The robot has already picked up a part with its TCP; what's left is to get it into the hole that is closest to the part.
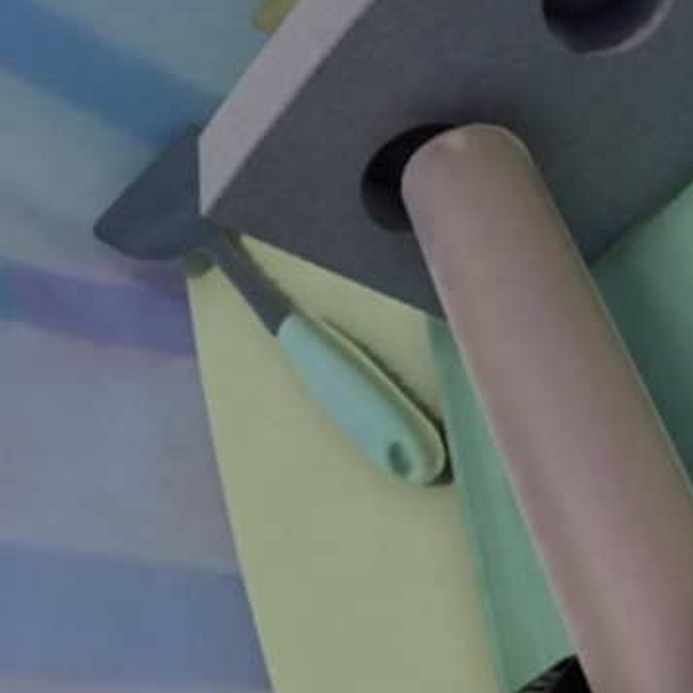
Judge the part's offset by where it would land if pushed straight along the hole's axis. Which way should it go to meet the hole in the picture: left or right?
Left

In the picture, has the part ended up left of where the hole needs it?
No

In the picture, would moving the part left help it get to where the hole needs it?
Yes

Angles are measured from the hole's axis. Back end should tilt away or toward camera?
toward

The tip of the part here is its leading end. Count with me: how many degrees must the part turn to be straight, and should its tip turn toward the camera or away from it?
11 degrees, away from the camera.

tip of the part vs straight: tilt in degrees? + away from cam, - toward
-11°

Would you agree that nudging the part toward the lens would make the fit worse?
Yes

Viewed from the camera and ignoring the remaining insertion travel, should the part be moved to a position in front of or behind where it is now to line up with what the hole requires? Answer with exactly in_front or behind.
behind

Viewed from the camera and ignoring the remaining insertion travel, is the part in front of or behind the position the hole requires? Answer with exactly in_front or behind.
in_front
